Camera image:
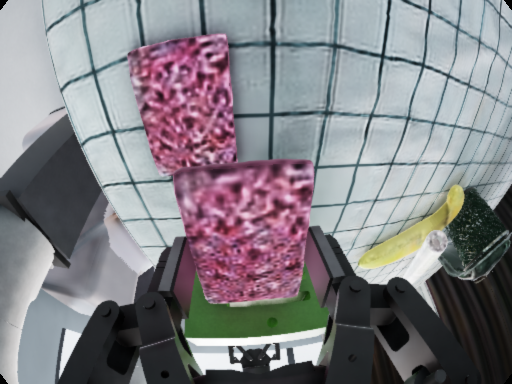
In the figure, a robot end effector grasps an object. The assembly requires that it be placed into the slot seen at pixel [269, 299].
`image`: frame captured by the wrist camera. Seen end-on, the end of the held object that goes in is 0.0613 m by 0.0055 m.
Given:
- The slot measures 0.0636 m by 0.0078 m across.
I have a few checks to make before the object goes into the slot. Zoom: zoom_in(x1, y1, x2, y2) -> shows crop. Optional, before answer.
zoom_in(120, 150, 350, 380)
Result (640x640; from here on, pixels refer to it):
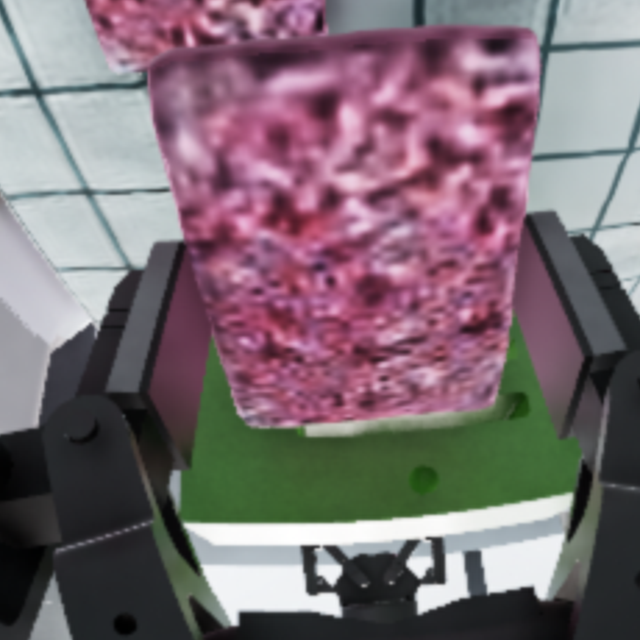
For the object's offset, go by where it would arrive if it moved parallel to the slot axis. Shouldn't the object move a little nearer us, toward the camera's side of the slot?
No
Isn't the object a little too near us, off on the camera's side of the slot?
Yes
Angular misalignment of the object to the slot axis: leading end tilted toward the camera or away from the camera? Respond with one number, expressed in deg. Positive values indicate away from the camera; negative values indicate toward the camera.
-14
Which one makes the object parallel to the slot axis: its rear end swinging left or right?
Right
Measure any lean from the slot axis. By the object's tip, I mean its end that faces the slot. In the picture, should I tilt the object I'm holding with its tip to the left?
Yes
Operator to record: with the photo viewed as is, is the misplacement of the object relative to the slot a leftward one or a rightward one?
Leftward
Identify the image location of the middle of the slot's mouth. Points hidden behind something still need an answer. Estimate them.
[415, 416]
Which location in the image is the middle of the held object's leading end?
[370, 415]
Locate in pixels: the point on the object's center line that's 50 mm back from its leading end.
[359, 264]
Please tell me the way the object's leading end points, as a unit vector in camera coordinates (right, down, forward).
[0.03, 0.89, 0.46]
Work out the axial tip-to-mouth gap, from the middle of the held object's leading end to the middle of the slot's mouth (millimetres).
17 mm
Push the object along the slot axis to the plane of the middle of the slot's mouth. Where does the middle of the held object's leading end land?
[368, 435]
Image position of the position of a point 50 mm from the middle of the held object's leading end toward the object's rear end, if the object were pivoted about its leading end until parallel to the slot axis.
[379, 322]
